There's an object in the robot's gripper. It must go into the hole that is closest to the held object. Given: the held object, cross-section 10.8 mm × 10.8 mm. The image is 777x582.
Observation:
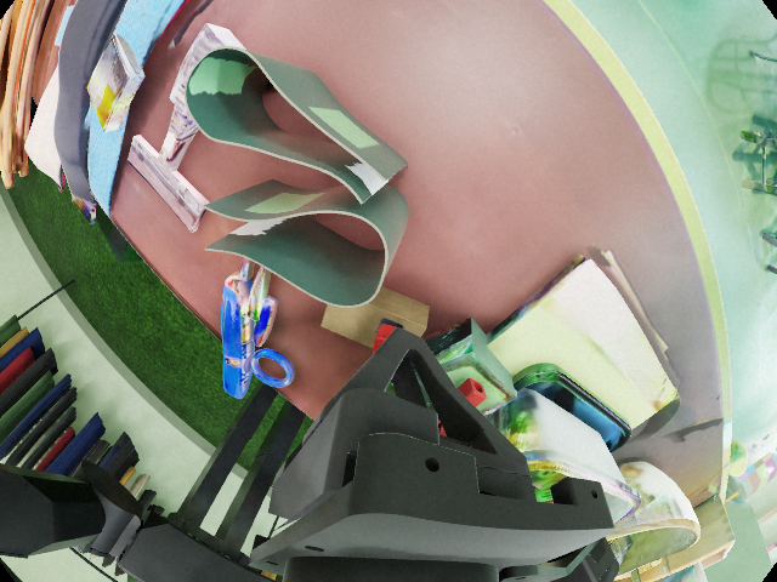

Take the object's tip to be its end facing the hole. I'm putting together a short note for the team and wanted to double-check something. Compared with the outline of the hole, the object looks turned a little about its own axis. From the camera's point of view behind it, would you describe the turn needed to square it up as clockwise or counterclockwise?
Clockwise
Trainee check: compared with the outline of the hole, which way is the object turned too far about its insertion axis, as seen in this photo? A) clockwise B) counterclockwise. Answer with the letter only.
B
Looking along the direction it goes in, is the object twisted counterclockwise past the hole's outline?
Yes.
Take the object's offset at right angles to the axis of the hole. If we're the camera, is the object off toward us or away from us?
toward us
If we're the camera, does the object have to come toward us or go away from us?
away from us
